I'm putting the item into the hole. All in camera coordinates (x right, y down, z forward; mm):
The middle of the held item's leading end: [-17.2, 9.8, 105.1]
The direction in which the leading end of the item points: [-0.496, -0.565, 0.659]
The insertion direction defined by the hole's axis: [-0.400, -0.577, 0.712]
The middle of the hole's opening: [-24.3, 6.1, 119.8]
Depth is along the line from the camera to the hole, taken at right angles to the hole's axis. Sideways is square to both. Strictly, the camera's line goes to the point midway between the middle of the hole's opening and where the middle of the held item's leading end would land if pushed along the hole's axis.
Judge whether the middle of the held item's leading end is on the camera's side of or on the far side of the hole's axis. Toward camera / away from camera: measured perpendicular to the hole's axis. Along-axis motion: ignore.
camera's side
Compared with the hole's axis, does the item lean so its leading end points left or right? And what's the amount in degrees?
left, 6°
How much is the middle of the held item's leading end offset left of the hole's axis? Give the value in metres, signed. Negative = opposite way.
-0.002
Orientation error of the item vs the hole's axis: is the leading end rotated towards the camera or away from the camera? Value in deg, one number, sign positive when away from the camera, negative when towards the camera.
-3
